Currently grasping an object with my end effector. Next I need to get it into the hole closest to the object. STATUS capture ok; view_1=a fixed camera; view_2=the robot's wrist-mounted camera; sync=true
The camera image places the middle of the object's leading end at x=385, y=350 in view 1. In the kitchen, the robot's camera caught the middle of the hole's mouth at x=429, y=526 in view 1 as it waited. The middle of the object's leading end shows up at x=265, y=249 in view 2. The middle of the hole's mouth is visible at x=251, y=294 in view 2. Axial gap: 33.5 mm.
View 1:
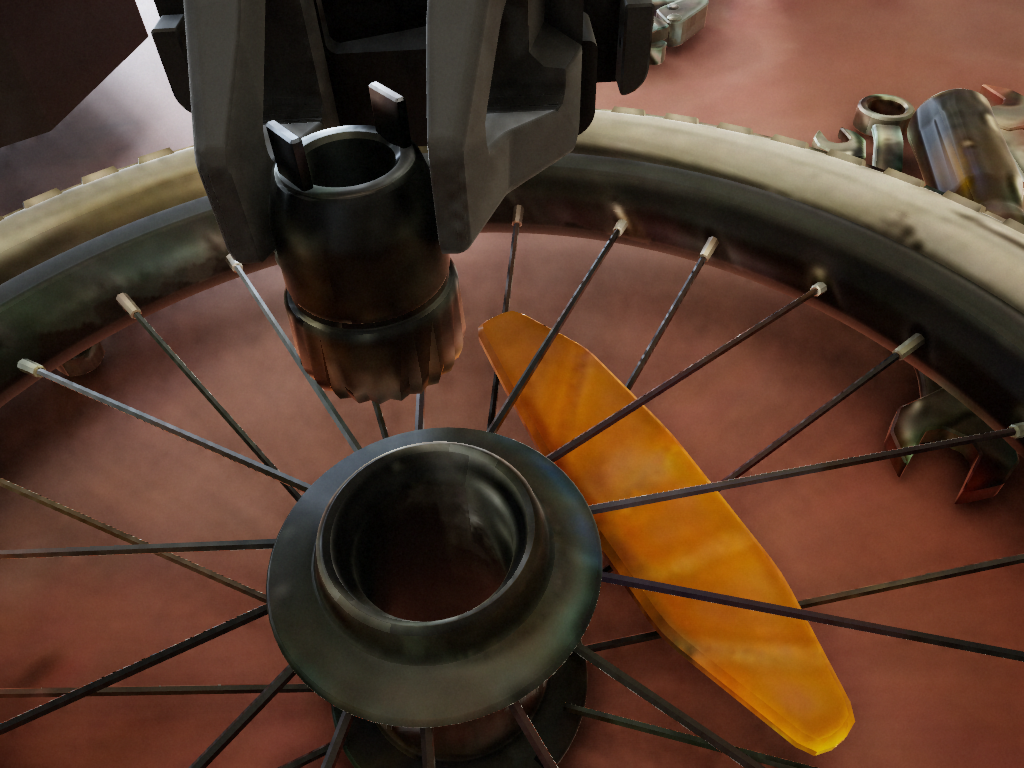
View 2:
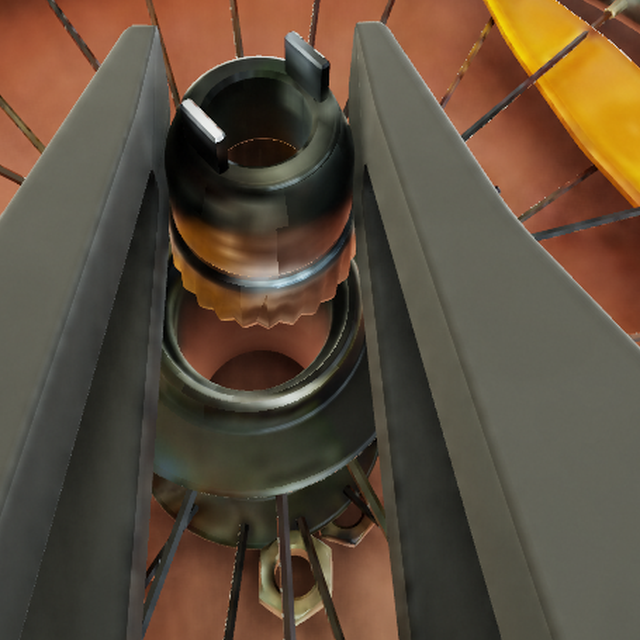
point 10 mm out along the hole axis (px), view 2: x=249, y=268
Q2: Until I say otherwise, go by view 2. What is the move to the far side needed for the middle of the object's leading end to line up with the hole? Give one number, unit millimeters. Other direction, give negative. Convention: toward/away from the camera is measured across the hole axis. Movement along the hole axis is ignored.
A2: +9
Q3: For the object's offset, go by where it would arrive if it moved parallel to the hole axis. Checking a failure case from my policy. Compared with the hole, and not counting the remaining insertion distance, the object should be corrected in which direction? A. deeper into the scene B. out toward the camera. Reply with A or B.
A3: A
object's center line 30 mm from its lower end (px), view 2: x=258, y=122
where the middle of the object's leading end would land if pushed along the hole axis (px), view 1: x=414, y=486
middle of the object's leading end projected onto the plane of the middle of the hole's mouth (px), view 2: x=269, y=342
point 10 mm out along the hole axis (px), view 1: x=422, y=491
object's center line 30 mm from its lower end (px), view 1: x=348, y=166
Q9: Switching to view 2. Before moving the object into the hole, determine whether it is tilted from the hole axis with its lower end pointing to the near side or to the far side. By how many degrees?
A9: 0°
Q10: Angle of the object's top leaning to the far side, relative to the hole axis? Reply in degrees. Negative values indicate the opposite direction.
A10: 0
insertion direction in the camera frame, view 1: [0.04, 0.69, 0.73]
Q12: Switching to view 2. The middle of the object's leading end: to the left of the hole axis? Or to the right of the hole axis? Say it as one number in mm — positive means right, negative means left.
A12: +3
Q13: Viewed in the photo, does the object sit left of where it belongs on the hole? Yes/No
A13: No
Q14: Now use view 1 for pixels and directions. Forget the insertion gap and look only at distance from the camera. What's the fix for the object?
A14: Move it toward the camera.
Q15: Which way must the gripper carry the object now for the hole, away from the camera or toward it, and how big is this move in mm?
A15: Toward the camera, 9 mm.
